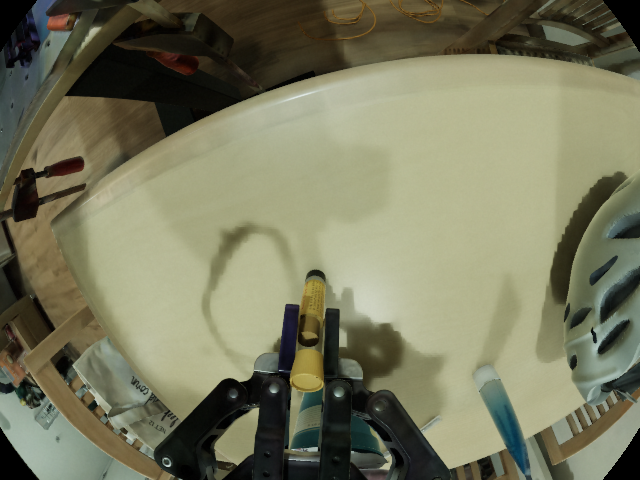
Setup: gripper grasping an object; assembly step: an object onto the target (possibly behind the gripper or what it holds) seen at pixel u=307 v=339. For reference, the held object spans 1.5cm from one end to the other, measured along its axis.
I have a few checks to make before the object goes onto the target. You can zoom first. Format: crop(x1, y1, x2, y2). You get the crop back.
crop(270, 310, 370, 410)
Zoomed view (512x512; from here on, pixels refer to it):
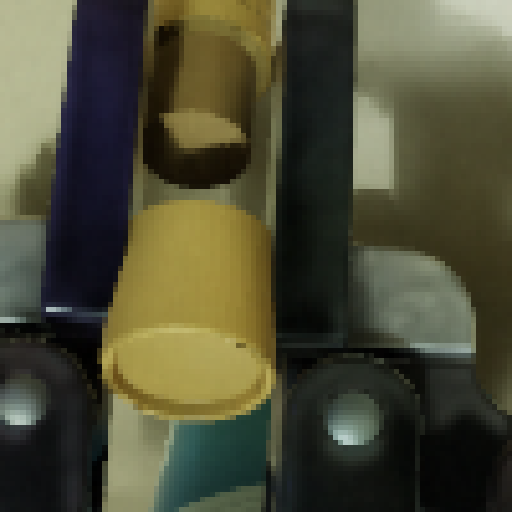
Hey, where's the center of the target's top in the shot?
[194, 150]
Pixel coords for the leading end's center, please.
[198, 249]
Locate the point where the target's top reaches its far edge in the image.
[189, 189]
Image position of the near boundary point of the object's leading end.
[205, 197]
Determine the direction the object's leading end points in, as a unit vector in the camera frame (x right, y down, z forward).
[0.03, -0.40, 0.92]
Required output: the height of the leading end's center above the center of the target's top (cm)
1.3 cm
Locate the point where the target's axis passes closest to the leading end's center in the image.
[181, 246]
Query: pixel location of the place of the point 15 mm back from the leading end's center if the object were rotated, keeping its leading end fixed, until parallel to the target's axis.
[183, 372]
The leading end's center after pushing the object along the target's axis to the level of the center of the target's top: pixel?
[209, 154]
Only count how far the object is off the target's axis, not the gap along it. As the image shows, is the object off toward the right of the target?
Yes
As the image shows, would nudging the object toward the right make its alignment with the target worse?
Yes
